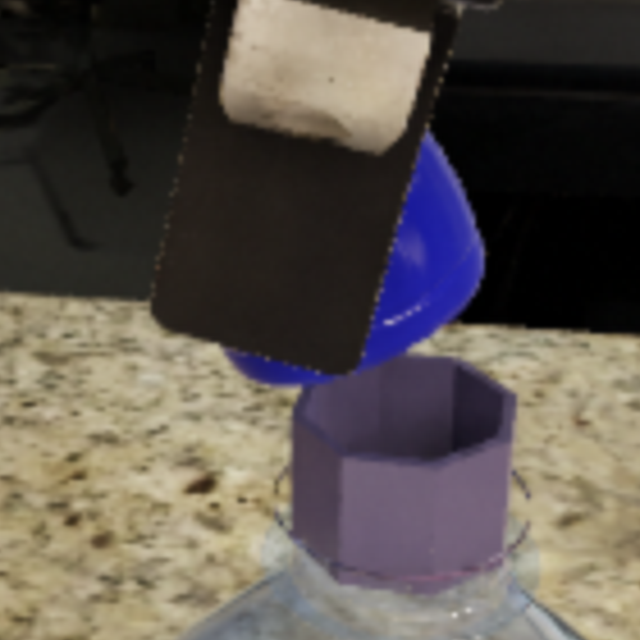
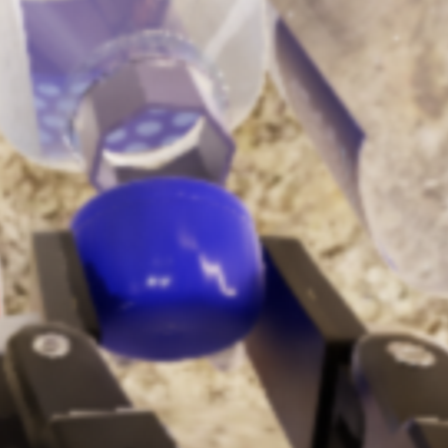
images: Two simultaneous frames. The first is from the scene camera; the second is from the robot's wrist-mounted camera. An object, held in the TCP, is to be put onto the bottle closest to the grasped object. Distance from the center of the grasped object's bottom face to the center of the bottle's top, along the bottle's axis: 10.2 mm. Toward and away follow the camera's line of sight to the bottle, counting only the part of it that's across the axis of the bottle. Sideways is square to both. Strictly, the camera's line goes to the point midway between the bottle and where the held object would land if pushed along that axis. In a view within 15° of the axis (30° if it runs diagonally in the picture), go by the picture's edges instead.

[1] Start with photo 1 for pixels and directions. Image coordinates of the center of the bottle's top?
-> [404, 404]

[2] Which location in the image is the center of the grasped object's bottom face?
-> [360, 314]

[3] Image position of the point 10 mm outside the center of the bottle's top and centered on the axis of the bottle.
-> [407, 326]

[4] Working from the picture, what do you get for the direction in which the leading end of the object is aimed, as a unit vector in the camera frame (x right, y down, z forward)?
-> [0.41, 0.86, 0.29]

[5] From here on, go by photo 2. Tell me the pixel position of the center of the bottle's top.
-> [162, 165]

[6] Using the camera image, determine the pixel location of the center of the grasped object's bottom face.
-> [157, 222]

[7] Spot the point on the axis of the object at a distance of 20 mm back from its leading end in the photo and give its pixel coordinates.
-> [169, 330]

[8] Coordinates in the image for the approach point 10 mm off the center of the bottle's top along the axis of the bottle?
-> [172, 196]

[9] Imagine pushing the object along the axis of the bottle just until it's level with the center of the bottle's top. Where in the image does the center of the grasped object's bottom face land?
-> [147, 190]

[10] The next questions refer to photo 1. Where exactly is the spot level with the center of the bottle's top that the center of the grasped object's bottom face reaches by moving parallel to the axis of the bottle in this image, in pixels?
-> [358, 392]

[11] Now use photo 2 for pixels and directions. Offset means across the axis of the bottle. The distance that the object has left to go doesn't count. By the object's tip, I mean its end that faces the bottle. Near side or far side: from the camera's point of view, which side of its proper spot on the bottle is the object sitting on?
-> Far side

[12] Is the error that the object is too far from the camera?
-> Yes

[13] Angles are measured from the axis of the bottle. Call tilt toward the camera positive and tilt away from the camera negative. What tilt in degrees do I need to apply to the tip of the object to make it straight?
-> -22°

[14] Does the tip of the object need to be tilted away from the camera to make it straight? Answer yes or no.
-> yes

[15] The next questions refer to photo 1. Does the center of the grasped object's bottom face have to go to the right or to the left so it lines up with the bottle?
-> Right
